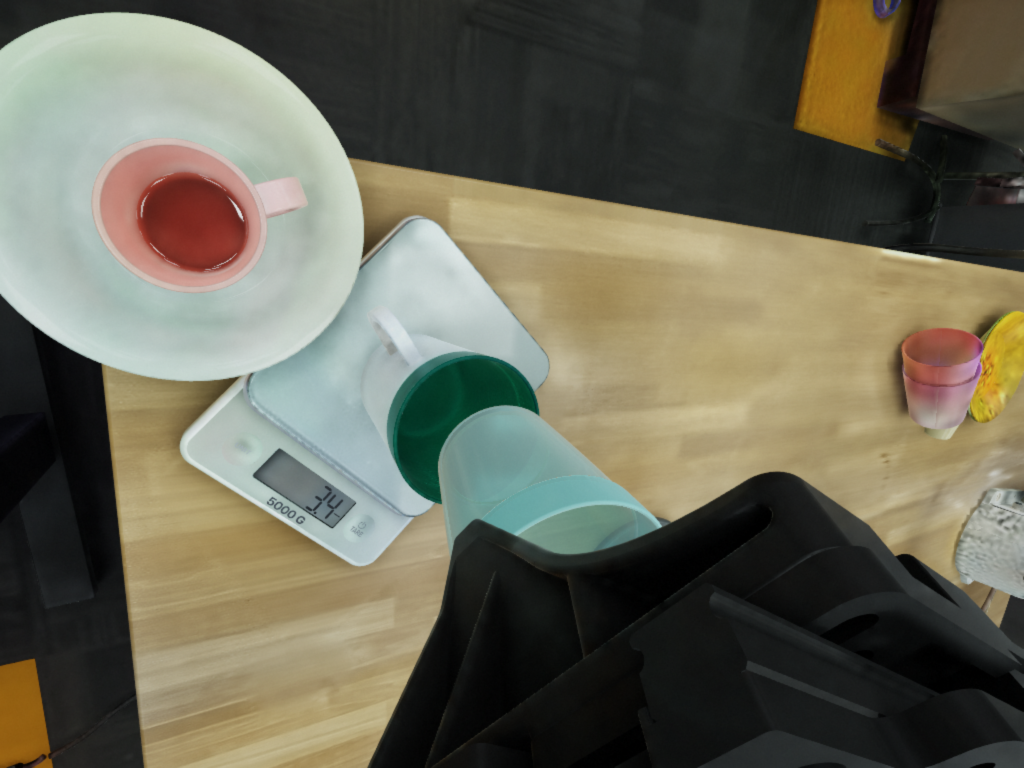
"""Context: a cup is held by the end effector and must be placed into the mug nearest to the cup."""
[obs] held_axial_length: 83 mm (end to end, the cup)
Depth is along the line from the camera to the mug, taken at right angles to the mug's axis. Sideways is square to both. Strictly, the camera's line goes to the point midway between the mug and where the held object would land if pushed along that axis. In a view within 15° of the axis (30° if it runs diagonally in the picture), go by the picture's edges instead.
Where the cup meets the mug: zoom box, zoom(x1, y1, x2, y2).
zoom(320, 230, 670, 580)
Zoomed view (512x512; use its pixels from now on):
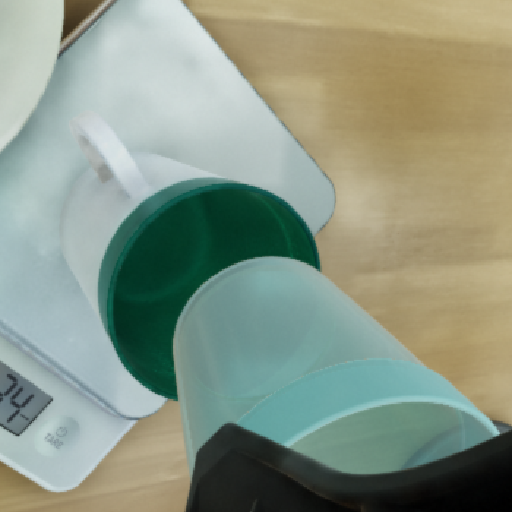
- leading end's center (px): [257, 331]
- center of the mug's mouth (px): [222, 297]
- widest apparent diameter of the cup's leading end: 173 px
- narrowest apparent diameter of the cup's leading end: 136 px
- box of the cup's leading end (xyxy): [172, 254, 337, 400]
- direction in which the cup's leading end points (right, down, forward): [-0.32, -0.43, 0.85]
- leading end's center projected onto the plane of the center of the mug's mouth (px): [243, 319]
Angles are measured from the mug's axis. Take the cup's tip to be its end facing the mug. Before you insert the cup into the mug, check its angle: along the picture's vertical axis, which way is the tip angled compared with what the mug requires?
Up
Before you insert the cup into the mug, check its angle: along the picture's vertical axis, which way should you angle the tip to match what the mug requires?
Down
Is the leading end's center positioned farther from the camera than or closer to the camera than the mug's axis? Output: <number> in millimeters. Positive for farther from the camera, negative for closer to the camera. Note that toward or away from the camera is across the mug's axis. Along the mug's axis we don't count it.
12
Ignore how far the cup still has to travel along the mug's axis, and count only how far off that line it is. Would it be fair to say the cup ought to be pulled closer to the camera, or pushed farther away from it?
pulled
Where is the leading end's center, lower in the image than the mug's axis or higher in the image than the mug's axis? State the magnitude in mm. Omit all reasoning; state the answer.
1 mm lower
